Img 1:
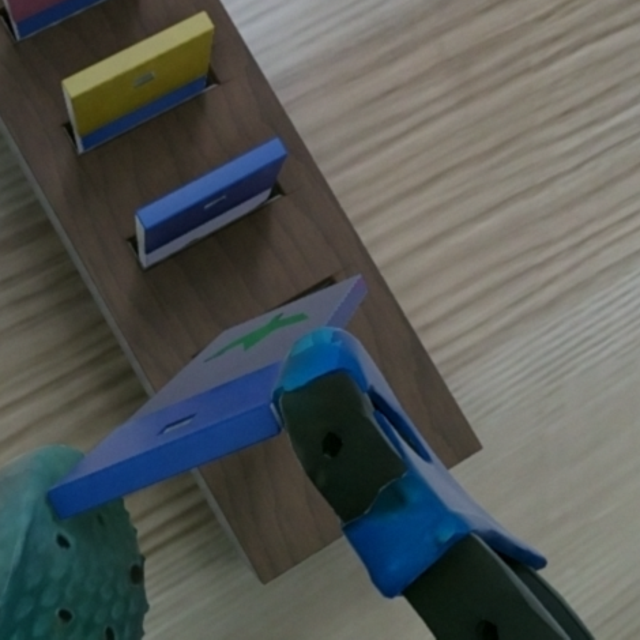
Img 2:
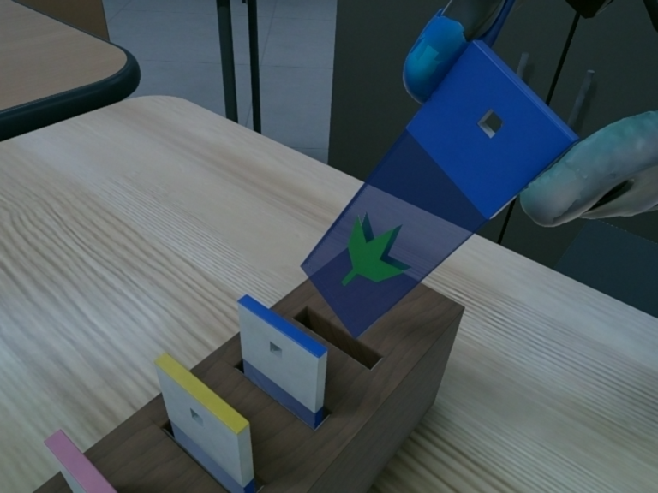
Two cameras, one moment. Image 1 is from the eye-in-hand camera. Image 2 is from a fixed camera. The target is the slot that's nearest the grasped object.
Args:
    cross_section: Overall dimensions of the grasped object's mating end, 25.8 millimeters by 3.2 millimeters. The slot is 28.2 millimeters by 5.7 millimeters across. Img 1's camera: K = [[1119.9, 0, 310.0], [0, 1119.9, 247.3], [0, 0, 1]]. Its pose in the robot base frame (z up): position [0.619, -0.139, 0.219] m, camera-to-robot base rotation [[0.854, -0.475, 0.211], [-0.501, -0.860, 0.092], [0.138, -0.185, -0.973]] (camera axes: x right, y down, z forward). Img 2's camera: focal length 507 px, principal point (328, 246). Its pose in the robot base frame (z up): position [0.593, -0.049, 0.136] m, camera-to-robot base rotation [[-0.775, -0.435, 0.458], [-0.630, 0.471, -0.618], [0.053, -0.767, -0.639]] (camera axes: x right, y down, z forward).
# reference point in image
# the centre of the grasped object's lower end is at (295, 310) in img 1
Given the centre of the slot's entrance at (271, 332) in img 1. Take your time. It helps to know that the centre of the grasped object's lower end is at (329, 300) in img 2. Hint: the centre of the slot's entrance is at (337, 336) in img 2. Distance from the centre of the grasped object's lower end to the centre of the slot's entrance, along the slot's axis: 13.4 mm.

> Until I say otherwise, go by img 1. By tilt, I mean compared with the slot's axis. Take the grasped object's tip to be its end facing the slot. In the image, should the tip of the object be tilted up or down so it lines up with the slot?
down
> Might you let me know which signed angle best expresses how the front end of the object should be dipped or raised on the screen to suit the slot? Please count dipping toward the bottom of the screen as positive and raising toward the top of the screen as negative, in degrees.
+19°
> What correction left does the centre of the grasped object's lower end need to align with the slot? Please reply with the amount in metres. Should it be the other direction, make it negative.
0.0026
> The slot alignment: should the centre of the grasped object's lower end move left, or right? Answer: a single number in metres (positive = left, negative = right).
0.0026
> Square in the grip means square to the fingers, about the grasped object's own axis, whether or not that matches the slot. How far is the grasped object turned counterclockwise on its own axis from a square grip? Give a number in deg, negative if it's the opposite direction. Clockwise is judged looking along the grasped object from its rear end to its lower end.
0
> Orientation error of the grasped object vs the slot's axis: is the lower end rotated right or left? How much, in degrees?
17 deg right
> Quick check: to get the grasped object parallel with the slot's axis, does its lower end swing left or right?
Left
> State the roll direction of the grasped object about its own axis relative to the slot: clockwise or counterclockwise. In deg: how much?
6 deg clockwise
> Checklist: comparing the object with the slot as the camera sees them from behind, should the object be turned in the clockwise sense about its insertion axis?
No
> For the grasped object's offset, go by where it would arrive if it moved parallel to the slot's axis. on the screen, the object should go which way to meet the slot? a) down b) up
a
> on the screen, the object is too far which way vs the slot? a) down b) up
b
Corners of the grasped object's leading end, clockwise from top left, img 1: (223, 330), (361, 272), (369, 290), (231, 347)
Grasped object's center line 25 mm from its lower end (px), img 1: (264, 346)
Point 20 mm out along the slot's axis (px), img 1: (284, 318)
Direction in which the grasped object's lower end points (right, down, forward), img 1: [0.17, -0.15, 0.97]
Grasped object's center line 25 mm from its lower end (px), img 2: (376, 249)
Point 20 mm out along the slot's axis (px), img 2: (342, 287)
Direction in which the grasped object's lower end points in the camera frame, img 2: [-0.46, 0.57, 0.68]
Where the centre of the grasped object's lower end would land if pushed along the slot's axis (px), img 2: (327, 331)
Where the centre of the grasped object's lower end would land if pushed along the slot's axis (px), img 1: (285, 320)
